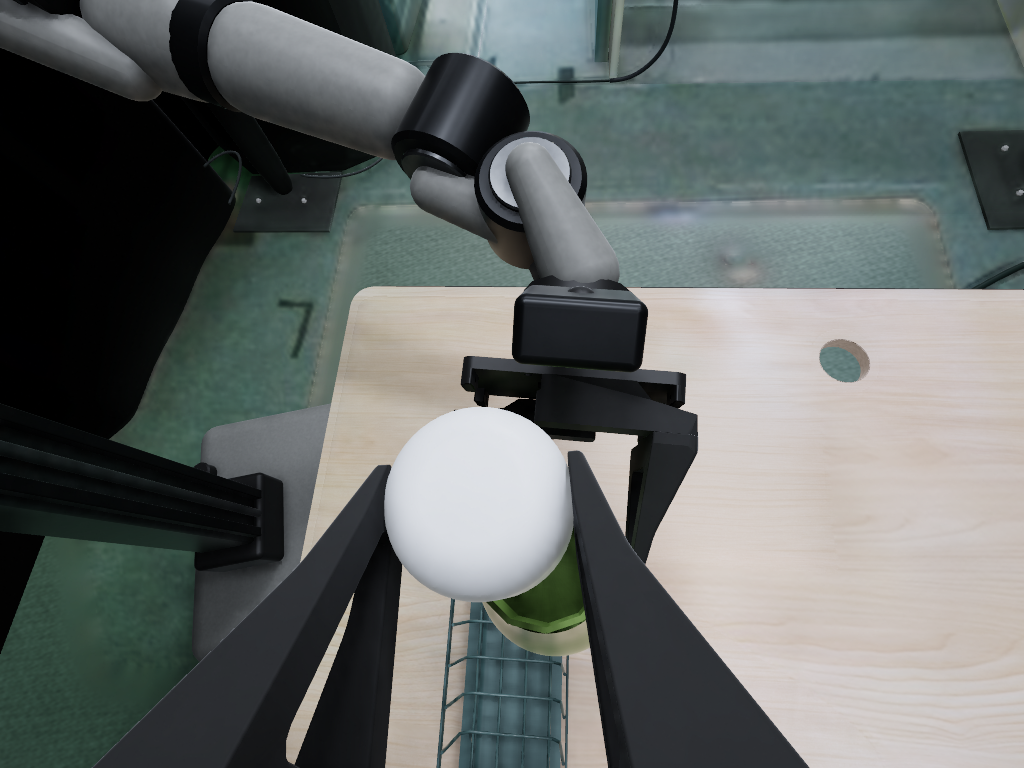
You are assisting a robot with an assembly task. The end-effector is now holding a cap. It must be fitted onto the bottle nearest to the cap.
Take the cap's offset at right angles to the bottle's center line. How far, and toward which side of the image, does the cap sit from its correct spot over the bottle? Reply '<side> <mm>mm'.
left 12.7mm
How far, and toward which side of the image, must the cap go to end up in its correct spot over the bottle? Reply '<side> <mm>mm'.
right 12.7mm
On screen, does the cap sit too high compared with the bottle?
Yes
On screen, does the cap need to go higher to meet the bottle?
No
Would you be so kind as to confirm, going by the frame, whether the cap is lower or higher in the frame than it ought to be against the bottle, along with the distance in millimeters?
Higher, 10.6 mm
